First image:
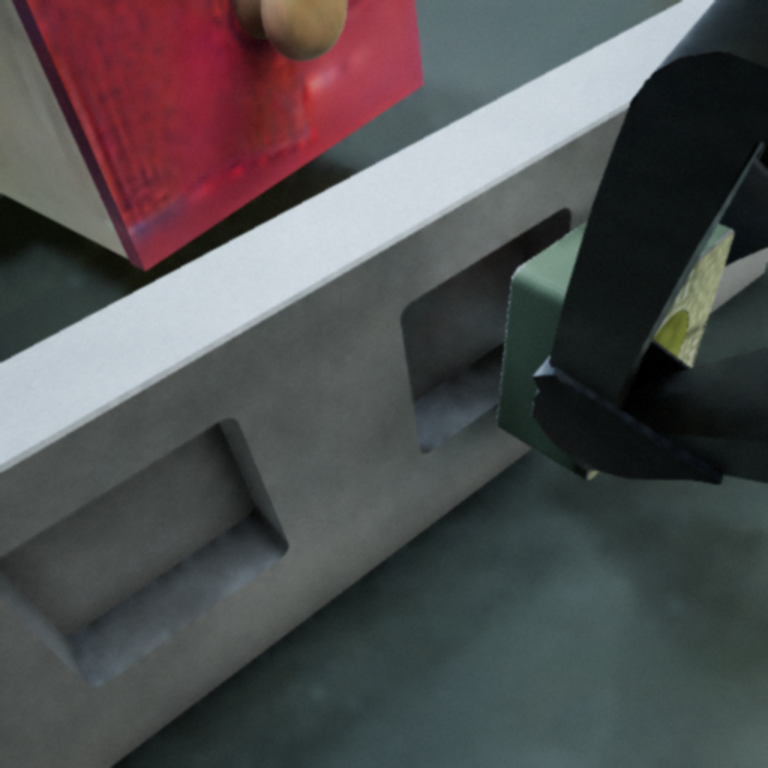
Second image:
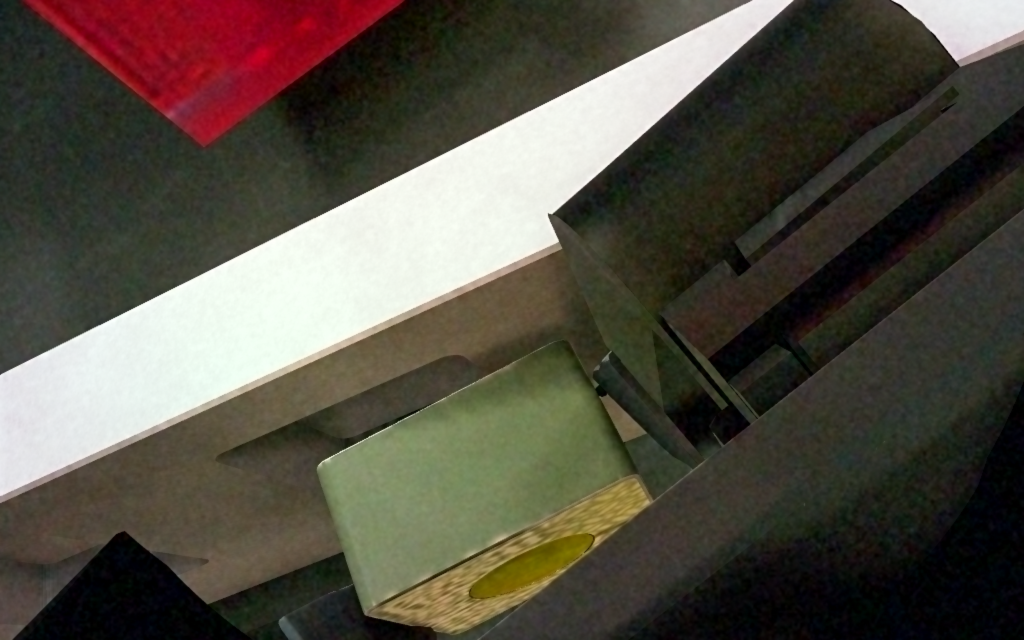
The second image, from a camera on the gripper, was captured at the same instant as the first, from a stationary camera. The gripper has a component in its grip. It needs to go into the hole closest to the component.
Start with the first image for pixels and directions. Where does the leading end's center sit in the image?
(562, 310)
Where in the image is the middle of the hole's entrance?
(493, 336)
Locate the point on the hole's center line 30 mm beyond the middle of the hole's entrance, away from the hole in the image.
(616, 423)
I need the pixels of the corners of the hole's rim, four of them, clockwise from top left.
(398, 309), (572, 202), (563, 356), (421, 458)
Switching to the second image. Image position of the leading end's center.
(477, 438)
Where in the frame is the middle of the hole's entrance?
(398, 439)
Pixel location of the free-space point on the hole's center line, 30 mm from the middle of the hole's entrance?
(440, 634)
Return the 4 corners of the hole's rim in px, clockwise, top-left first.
(207, 459), (457, 350), (556, 422), (355, 503)
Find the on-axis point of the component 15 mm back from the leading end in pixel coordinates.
(517, 529)
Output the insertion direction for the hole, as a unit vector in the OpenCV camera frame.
[-0.26, -0.86, 0.45]
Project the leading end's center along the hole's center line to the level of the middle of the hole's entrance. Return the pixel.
(469, 406)
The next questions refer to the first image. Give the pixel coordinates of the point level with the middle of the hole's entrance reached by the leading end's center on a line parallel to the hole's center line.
(542, 298)
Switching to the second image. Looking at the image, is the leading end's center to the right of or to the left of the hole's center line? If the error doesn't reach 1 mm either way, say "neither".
Right
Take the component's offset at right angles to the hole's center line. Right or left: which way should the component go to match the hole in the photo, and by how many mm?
Left, 12 mm
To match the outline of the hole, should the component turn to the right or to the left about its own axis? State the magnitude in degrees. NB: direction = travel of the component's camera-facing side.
8° left
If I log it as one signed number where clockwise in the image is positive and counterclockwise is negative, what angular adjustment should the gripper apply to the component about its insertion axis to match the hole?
-8°
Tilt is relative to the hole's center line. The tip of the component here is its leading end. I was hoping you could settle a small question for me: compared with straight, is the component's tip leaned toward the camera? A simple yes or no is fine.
No
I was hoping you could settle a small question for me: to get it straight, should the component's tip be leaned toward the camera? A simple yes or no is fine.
Yes
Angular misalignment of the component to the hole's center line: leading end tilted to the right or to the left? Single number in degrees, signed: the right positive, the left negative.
-8
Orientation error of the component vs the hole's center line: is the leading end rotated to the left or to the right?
Left
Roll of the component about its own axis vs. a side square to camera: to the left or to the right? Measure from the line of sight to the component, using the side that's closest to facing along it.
Left
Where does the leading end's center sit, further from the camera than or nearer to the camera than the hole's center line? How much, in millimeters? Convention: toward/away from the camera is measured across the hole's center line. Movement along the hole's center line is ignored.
6 mm nearer
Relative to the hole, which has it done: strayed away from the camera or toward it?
toward
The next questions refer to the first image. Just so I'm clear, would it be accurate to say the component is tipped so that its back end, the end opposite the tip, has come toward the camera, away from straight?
No
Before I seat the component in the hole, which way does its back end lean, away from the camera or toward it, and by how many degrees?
Away from the camera, by 6 degrees.
